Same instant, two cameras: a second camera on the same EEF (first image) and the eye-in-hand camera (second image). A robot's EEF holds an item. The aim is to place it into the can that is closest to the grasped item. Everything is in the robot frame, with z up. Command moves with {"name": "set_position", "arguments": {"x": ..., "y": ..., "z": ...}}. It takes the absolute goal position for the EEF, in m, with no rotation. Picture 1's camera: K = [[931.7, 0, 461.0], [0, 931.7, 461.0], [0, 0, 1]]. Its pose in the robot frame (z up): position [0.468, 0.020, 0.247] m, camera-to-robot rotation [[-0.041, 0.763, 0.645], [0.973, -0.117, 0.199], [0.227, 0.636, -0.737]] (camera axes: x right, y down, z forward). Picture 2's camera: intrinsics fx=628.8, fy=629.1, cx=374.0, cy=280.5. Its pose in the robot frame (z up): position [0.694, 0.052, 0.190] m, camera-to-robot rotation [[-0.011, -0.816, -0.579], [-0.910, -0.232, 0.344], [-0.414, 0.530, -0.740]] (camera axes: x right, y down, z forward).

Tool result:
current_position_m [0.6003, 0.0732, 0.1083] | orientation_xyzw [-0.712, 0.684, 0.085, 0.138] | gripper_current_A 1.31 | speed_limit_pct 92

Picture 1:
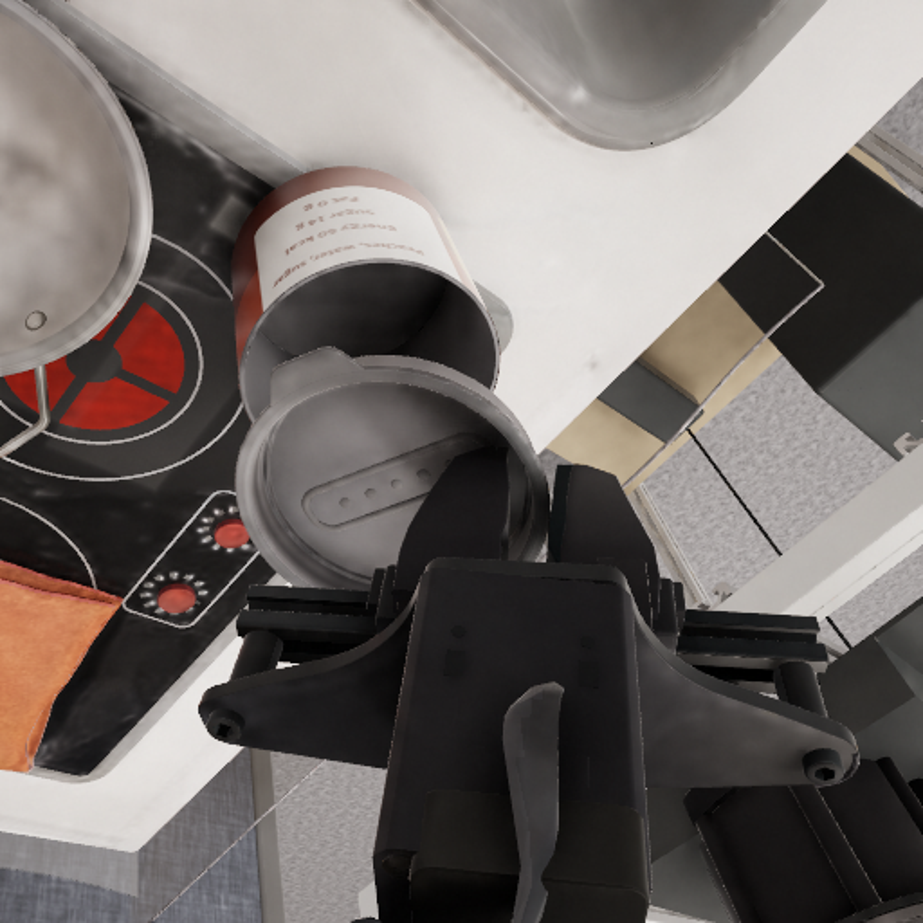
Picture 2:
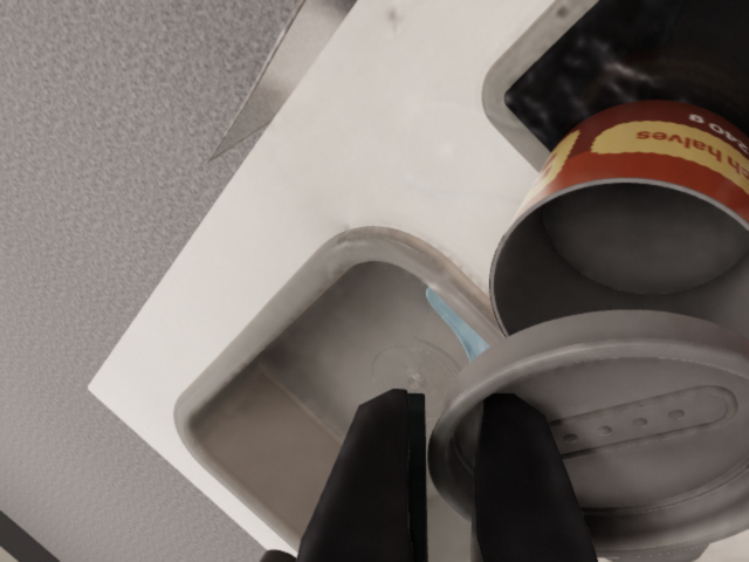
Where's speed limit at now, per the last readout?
92%
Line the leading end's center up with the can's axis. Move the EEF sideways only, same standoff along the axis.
{"name": "set_position", "arguments": {"x": 0.6007, "y": 0.0741, "z": 0.1083}}
